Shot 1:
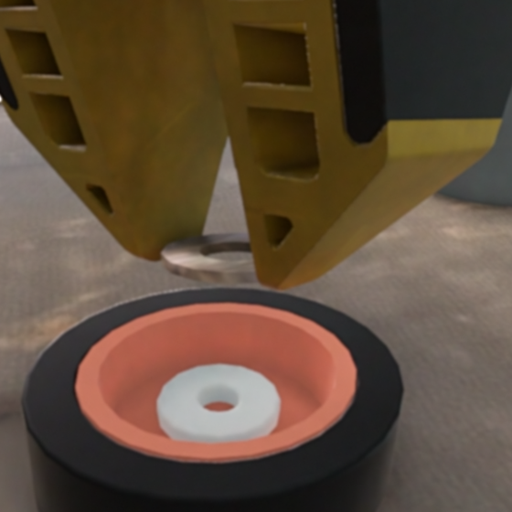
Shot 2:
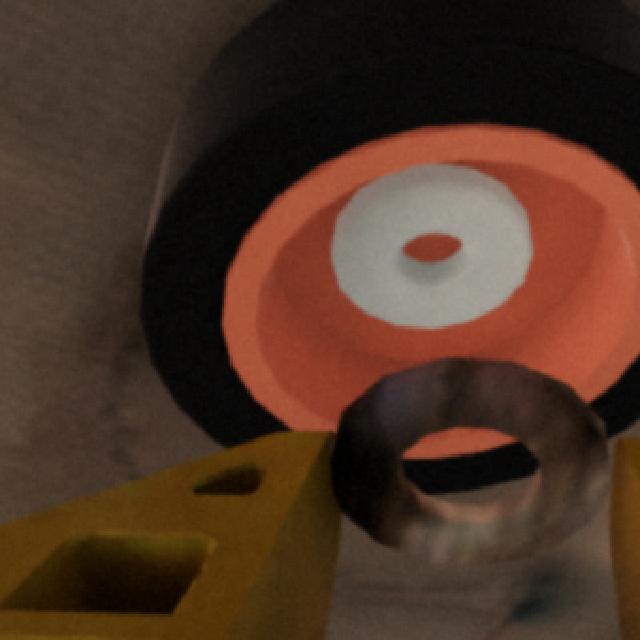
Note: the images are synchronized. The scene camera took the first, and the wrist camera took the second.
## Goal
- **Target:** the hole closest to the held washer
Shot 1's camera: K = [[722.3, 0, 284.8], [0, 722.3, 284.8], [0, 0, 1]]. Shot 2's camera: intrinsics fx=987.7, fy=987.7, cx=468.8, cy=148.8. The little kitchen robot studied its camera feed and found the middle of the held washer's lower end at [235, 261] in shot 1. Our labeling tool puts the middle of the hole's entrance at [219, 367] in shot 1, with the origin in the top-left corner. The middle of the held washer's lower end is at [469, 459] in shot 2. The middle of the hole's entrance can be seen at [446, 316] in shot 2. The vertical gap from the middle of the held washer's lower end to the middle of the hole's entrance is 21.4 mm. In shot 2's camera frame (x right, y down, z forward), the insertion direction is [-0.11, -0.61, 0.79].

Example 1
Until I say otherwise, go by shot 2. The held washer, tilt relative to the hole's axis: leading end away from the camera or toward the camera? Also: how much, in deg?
Away, 7°
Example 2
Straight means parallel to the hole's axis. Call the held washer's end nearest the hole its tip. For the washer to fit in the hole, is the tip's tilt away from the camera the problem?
Yes
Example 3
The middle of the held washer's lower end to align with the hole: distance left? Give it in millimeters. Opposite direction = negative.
0.5
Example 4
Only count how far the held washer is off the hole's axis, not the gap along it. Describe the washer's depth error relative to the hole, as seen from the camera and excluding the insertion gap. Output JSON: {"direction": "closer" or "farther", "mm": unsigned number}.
{"direction": "closer", "mm": 3.5}
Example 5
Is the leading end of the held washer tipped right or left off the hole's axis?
Right
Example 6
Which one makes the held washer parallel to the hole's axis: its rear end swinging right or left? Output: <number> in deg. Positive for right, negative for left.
7
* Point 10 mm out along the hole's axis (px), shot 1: [220, 322]
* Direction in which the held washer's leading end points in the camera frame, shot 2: [0.02, -0.53, 0.85]
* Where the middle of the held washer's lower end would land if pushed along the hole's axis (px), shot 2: [448, 294]
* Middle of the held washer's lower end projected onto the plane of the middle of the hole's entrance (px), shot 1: [232, 360]
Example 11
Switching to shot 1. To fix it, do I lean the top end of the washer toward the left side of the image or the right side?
Right side
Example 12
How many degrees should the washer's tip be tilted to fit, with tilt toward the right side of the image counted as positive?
-2°
